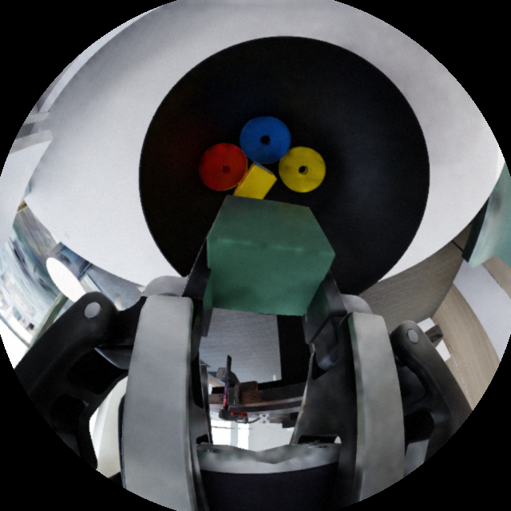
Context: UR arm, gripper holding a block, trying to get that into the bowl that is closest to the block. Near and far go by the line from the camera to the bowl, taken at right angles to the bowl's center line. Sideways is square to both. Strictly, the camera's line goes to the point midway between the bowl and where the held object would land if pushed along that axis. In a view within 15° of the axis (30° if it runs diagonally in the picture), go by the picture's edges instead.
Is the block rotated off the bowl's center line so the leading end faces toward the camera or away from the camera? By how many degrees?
0°
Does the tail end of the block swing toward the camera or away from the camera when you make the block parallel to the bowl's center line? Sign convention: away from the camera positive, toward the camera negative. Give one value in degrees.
0
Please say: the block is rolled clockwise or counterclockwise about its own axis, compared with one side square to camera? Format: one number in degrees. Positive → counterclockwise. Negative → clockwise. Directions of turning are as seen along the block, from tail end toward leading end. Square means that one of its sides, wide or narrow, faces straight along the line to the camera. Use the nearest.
-12
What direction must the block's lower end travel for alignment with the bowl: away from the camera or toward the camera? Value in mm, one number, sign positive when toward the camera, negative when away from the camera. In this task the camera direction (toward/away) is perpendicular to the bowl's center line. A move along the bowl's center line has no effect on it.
1.4
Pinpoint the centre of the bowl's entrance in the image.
[305, 209]
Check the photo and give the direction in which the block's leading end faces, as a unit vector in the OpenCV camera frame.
[0.02, -0.60, 0.80]
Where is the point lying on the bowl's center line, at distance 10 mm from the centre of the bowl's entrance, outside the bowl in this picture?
[310, 217]
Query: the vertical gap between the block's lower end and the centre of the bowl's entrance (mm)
5.8 mm
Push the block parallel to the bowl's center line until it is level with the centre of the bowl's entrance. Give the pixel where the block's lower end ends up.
[262, 224]
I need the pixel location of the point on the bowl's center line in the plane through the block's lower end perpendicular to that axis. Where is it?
[308, 213]
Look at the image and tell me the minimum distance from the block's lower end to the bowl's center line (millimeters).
22.4 mm
